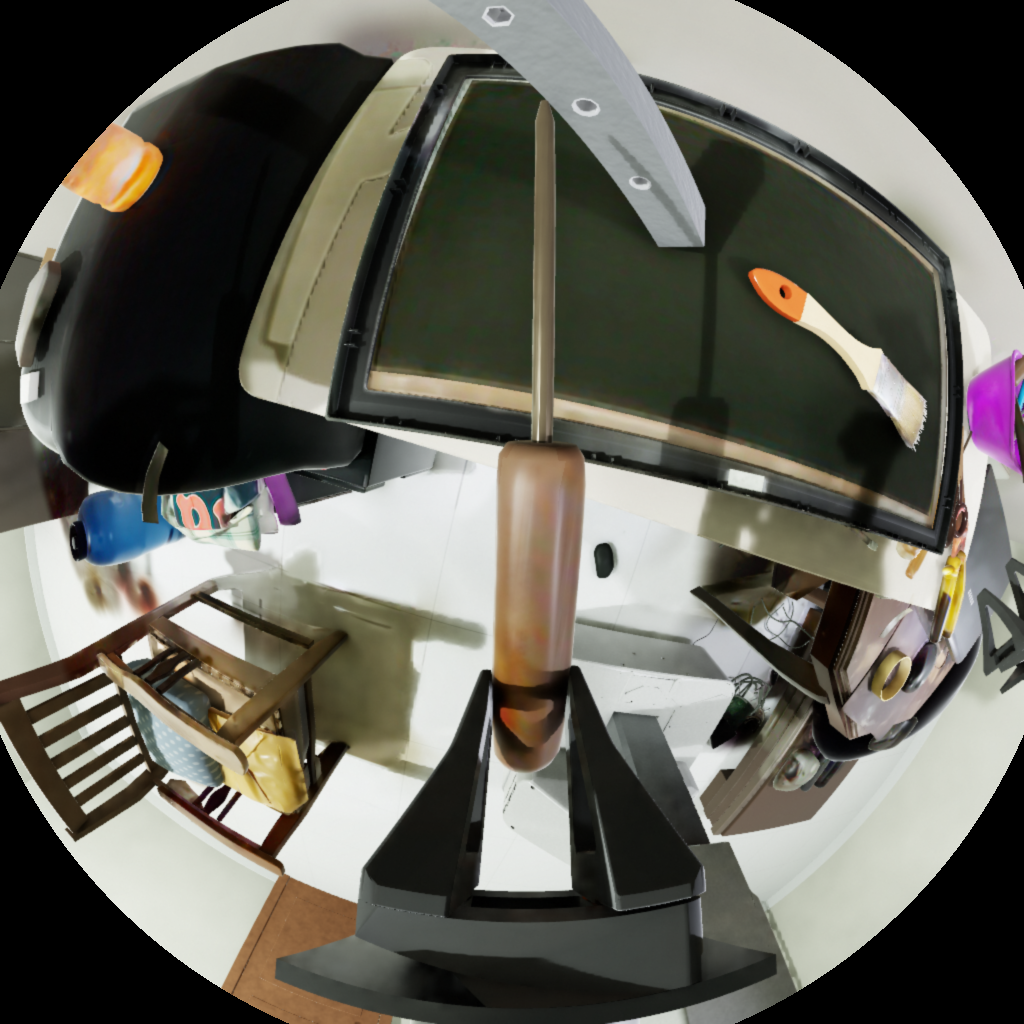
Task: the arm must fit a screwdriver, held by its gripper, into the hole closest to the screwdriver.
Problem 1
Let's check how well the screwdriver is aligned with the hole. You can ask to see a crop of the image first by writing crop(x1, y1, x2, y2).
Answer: crop(440, 20, 620, 200)
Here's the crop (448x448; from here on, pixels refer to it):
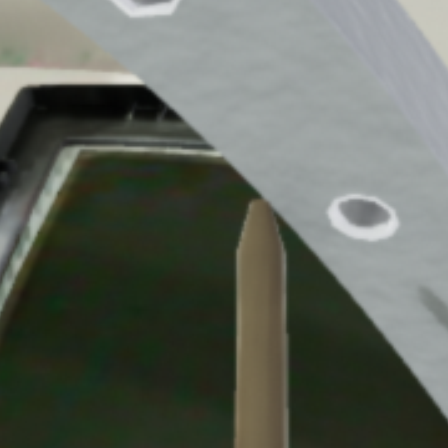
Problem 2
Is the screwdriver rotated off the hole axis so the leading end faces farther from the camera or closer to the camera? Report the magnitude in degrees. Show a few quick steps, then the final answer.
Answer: Leading end at [260, 204]
30 mm back along its center line: [262, 380]
If it were straight, that would be at [218, 357]
The difference has a component of 18.3 px farther from the camera
At about 5.4 px/mm, that's 18.3 / 5.4 = 3.4 mm
Its tail end leans asin(3.4 / 30) = 7° that way, so its leading end points closer to the camera
So: Closer, 7 degrees
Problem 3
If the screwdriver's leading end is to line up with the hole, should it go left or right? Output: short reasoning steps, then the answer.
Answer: Leading end at [260, 204], hole at [363, 217]
Gap along the axis ≈ 12.8 mm
Pushed straight in, it lands at [275, 154]
Its miss has a component of 100.4 px left
Scale that way ≈ 7.86 px/mm
Offset = 100.4 / 7.86 = 12.8 mm
So: Right
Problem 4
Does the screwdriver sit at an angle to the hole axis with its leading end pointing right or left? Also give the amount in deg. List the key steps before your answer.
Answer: Leading end at [260, 204]
30 mm back along its center line: [262, 380]
If it were straight, that would be at [218, 357]
The difference has a component of 46.9 px right
At about 9.38 px/mm, that's 46.9 / 9.38 = 5.0 mm
Its tail end leans asin(5.0 / 30) = 10° that way, so its leading end points left
So: Left, 10 degrees
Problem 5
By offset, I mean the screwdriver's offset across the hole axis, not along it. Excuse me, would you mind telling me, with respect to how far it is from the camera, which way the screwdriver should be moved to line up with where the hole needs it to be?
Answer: Farther from the camera
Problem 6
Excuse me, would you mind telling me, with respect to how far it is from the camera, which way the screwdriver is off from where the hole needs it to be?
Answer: Too near the camera
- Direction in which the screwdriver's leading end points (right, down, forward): [0.02, -0.96, -0.29]
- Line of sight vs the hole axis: 39 degrees
